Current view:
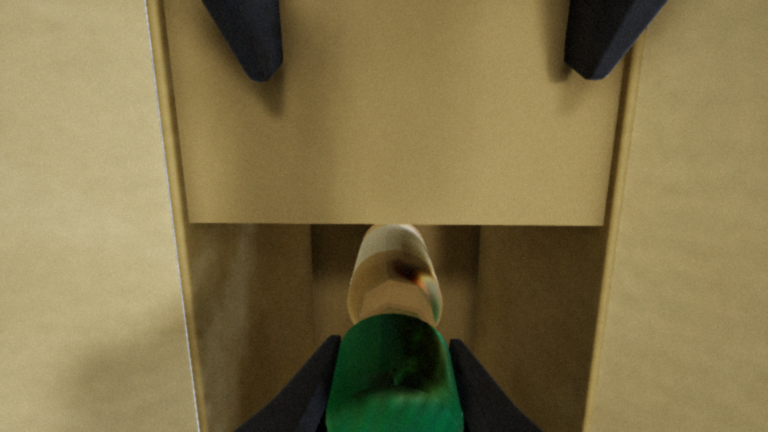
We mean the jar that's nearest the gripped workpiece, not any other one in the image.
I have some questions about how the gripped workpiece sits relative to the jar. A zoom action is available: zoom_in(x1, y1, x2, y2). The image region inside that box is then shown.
zoom_in(270, 192, 510, 432)
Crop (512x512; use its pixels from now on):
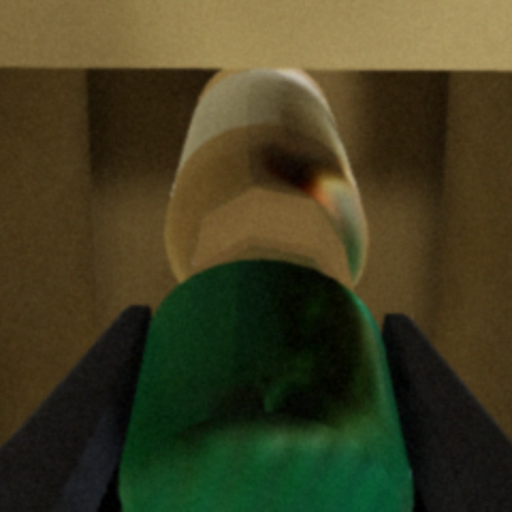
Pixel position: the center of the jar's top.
[267, 318]
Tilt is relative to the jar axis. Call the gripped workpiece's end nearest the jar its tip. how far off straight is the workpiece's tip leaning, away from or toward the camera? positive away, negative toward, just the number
-8.0°
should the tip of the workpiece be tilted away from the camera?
yes
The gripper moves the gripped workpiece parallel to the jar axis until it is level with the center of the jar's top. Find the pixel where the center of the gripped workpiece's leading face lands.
[265, 308]
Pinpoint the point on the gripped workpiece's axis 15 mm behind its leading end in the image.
[262, 451]
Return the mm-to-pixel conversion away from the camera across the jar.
6.1
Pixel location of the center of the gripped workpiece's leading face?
[264, 358]
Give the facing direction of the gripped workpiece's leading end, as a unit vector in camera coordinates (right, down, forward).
[0.04, -0.35, 0.94]
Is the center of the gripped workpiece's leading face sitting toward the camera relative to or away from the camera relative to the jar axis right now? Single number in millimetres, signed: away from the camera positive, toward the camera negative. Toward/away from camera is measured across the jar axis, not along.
-1.7
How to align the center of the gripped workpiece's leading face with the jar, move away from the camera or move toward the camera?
Away
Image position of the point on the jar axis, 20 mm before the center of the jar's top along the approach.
[266, 406]
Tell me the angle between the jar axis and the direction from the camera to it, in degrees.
31.1
